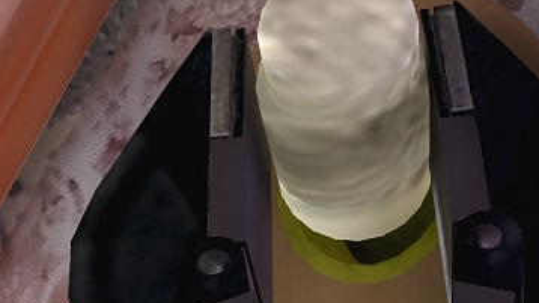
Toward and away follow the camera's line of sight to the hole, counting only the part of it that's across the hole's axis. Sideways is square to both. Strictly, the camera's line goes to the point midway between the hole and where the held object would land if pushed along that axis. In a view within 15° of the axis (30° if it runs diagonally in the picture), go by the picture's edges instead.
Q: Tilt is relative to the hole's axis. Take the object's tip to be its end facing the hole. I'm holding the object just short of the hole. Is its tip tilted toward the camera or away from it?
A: Away from the camera.
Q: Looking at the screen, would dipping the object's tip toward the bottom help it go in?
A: No
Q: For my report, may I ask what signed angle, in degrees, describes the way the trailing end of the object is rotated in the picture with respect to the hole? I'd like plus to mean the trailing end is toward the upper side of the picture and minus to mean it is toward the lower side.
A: +23°
